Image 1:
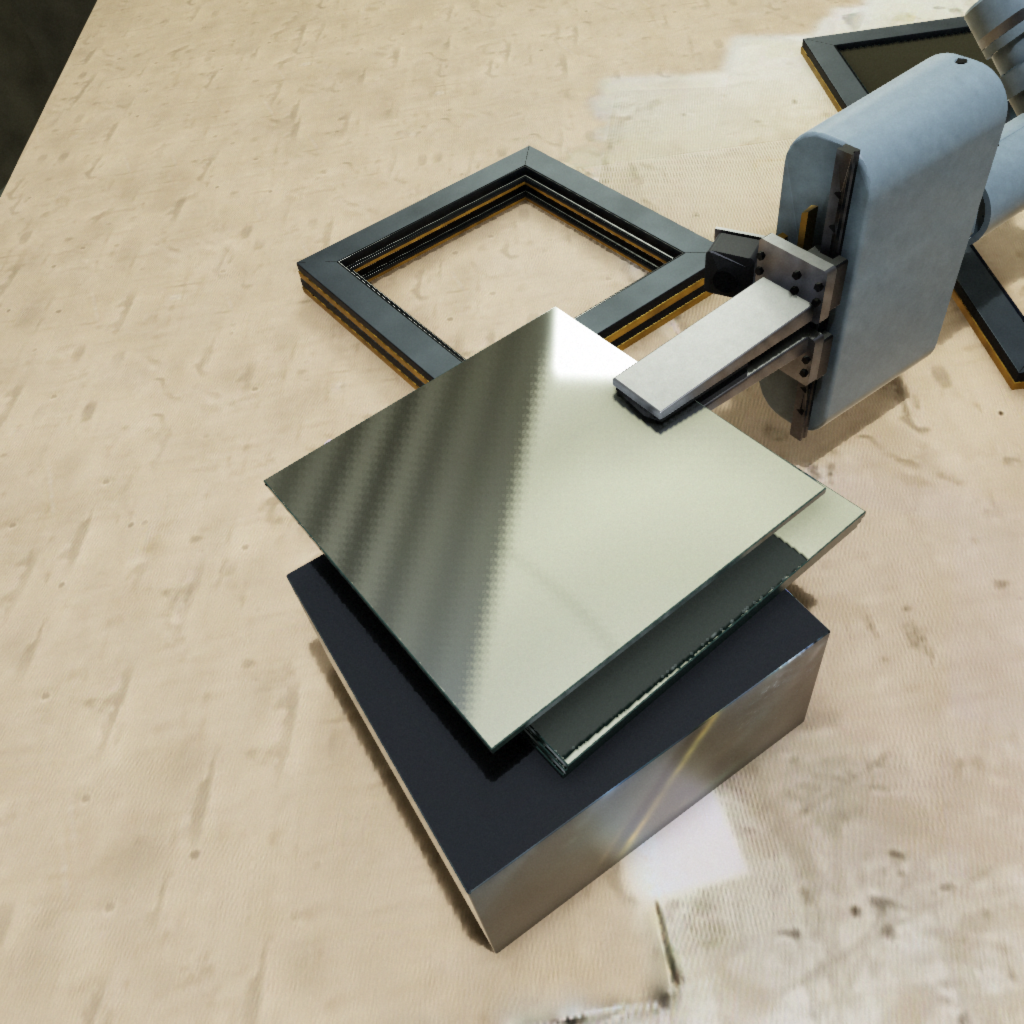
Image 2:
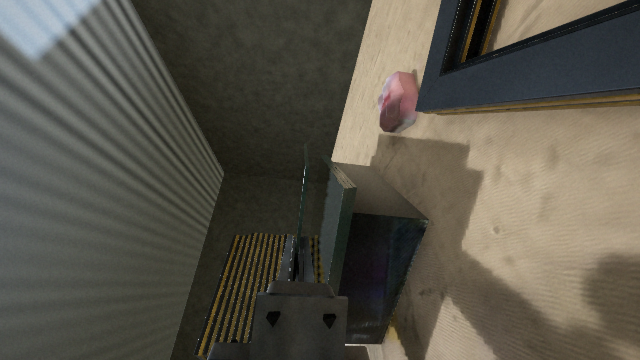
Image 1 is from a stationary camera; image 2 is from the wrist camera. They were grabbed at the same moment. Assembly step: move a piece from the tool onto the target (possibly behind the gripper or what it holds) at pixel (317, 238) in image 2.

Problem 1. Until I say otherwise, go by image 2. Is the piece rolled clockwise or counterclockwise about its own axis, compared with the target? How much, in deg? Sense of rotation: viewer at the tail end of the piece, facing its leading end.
Clockwise, 1 deg
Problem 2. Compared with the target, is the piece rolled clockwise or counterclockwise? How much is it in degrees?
Clockwise, 1 deg
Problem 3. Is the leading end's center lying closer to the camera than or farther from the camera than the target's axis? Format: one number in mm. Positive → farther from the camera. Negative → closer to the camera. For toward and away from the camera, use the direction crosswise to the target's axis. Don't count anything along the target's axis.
+11.7
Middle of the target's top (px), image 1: (583, 510)
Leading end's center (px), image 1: (530, 488)
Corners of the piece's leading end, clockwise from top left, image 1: (265, 485), (556, 310), (825, 492), (492, 754)
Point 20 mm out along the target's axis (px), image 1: (580, 478)
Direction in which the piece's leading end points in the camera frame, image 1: [0.12, 0.64, 0.76]
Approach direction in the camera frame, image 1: [0.11, 0.64, 0.76]
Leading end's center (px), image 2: (299, 221)
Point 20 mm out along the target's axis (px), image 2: (298, 237)
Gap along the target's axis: 20.5 mm
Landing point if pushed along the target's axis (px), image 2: (317, 222)
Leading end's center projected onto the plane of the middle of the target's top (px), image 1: (535, 521)
